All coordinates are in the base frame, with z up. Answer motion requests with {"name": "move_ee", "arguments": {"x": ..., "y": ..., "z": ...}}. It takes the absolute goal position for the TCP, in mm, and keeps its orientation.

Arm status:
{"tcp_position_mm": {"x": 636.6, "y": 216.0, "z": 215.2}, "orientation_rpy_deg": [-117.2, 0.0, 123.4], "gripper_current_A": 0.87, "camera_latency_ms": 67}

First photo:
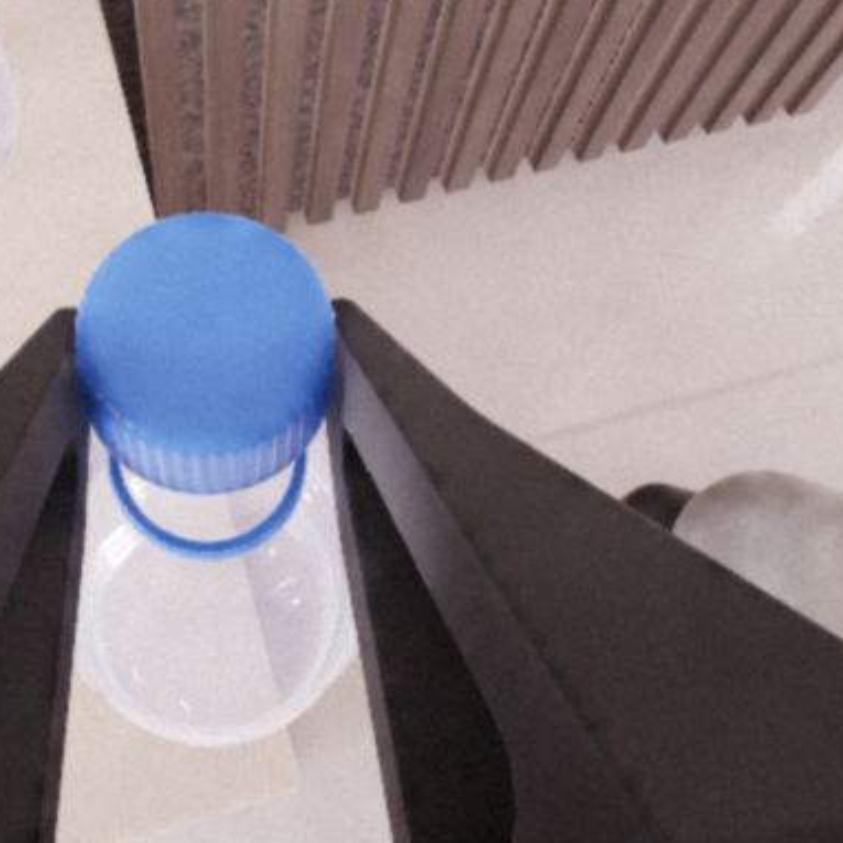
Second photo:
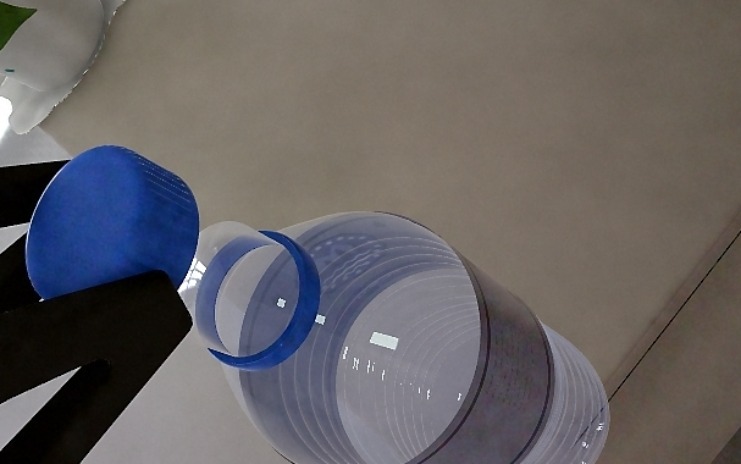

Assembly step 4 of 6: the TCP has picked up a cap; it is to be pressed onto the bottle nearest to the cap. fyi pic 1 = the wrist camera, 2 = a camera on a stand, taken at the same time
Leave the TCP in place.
{"name": "move_ee", "arguments": {"x": 636.6, "y": 216.0, "z": 215.2}}

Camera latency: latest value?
67 ms
